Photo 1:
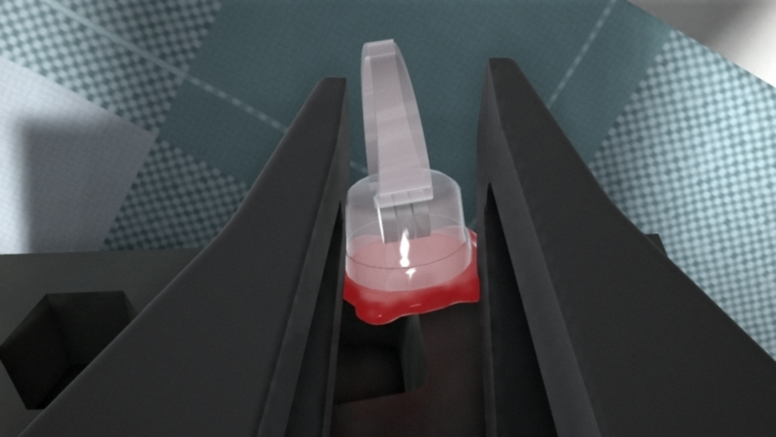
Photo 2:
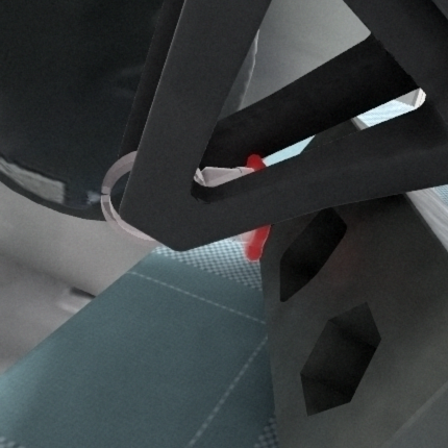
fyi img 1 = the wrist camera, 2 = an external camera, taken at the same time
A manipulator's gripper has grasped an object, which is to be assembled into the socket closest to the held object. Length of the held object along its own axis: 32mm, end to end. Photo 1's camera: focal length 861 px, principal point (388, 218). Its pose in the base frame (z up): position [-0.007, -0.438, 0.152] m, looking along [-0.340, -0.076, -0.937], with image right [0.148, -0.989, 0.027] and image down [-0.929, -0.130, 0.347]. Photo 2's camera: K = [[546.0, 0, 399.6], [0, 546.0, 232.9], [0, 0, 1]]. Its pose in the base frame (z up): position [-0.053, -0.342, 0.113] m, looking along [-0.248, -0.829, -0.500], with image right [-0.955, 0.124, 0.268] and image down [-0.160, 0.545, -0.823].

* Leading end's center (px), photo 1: (413, 282)
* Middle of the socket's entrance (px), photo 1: (348, 334)
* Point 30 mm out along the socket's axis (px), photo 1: (364, 193)
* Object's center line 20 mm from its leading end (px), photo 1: (395, 139)
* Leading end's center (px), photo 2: (262, 206)
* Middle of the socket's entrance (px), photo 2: (309, 250)
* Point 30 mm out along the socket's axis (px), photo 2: (191, 174)
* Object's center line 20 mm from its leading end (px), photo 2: (167, 198)
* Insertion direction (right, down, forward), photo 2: [0.70, 0.52, 0.50]
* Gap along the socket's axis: 12.4 mm
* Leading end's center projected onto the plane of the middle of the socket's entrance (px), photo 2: (305, 234)
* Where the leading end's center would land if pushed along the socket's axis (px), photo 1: (402, 332)

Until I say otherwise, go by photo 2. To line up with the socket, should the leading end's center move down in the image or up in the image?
Down

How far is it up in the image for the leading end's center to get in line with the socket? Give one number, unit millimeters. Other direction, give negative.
-2.7

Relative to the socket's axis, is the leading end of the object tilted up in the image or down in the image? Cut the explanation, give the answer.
Up

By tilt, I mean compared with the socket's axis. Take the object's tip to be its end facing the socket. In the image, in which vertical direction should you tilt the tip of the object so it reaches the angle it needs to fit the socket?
Down

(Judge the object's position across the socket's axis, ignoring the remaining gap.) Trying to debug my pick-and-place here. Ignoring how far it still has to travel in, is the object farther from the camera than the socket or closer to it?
Farther

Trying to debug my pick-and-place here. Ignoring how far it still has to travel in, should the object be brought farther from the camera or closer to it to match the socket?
Closer

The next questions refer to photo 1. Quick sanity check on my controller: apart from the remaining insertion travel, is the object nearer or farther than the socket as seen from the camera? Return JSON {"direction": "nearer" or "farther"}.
{"direction": "farther"}

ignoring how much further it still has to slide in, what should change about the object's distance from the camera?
make it closer

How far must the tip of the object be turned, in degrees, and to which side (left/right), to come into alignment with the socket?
15 degrees, left

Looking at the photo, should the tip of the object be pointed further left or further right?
It should be pointed further left.
